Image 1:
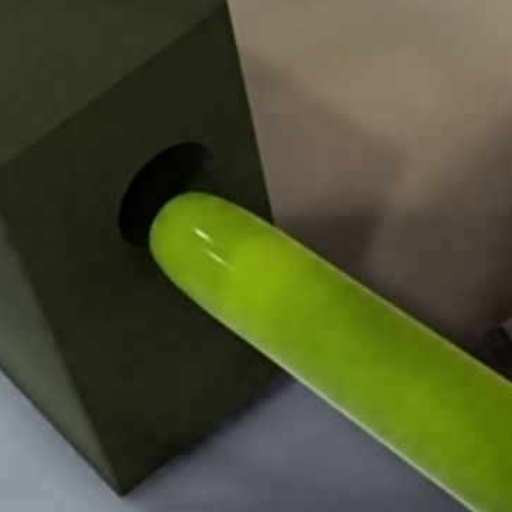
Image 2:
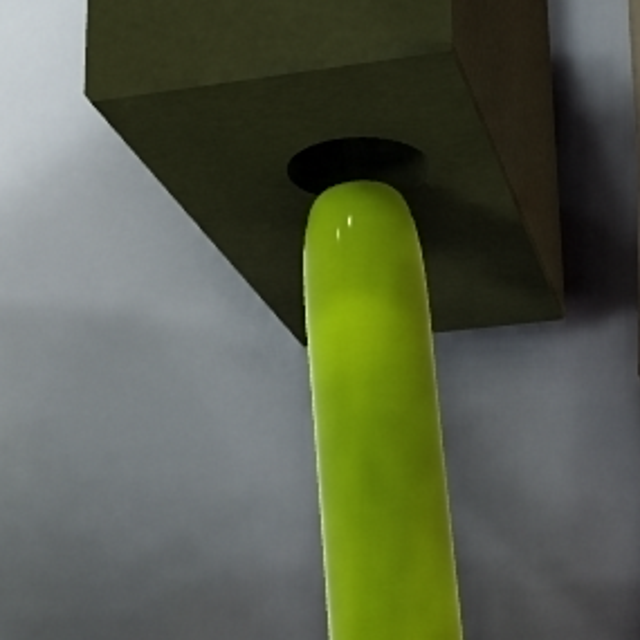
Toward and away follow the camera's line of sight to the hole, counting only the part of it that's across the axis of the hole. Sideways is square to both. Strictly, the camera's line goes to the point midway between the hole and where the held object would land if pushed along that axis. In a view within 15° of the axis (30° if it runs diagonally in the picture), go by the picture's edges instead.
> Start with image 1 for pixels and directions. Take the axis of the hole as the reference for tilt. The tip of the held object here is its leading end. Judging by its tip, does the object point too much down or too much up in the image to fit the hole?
down
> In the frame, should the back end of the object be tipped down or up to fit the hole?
down
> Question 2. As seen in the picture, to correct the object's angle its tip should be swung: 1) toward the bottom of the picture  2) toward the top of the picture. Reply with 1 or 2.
2
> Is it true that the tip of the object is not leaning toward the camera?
No
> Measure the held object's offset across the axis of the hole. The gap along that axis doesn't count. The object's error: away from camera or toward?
Away from the camera.
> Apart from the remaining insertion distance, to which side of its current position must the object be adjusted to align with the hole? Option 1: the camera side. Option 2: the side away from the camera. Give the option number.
1
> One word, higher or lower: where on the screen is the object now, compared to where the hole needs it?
lower
